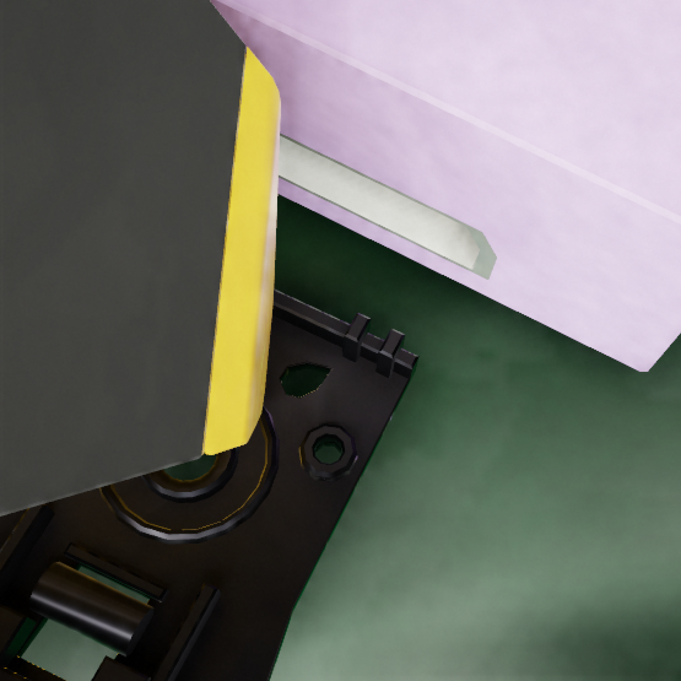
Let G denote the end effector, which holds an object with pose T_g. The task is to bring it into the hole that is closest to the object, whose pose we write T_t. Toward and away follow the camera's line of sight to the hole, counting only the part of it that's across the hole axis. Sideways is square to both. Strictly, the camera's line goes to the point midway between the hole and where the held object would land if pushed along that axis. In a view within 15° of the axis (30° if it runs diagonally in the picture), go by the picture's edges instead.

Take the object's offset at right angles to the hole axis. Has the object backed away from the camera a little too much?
No
